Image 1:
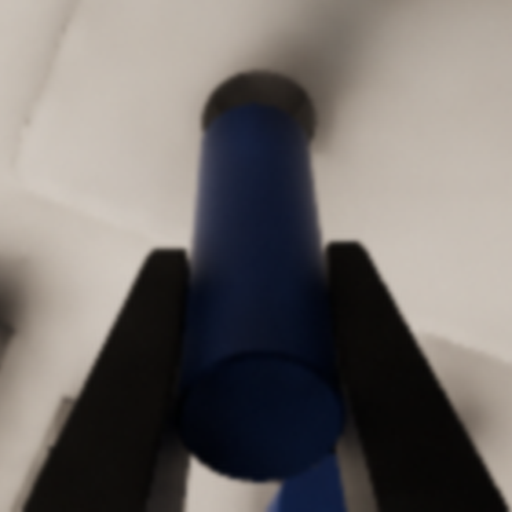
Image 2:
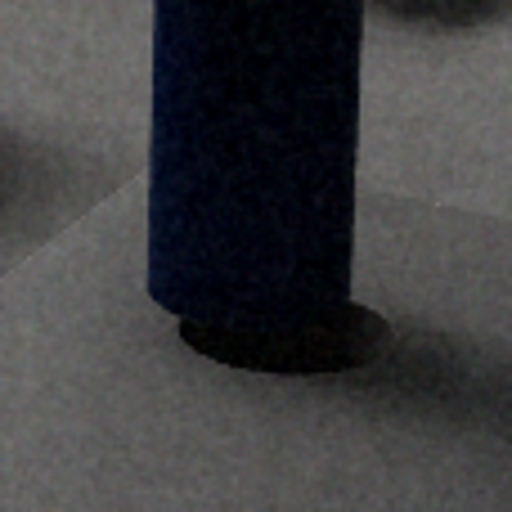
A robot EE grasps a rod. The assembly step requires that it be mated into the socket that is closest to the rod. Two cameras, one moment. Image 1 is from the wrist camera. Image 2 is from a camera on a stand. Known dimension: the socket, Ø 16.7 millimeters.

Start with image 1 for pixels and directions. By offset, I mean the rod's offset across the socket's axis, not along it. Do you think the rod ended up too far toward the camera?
No
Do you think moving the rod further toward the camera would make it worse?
No
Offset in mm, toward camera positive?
-3 mm
